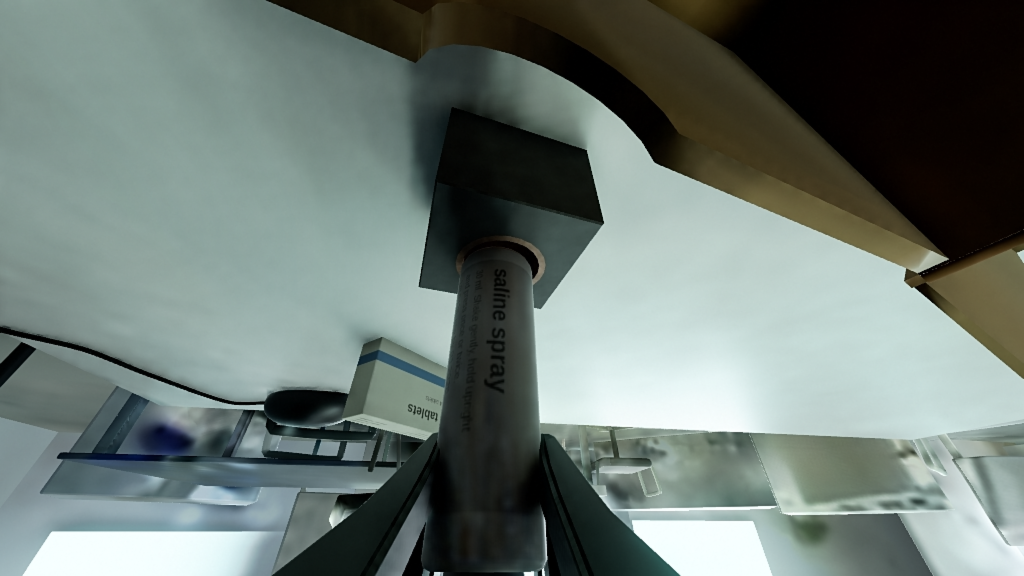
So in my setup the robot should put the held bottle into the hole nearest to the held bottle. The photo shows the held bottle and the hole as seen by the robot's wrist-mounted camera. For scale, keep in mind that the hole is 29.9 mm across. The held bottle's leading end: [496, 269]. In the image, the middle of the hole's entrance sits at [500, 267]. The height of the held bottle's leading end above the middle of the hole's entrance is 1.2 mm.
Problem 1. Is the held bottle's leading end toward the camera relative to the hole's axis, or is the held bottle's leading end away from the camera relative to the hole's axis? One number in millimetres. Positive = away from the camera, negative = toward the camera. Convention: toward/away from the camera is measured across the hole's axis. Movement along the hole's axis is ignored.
0
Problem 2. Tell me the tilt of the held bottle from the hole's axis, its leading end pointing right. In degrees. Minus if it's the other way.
0
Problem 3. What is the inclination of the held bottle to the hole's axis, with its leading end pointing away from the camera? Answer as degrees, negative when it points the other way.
4
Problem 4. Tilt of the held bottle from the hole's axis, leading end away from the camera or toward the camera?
Away
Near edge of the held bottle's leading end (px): [497, 244]
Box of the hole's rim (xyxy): [462, 240, 539, 289]
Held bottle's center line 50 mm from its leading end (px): [491, 394]
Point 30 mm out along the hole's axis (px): [498, 335]
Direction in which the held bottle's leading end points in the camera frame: [0.00, -0.77, 0.64]
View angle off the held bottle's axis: 47°
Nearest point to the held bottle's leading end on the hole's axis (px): [500, 269]
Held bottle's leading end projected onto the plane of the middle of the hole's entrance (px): [496, 267]
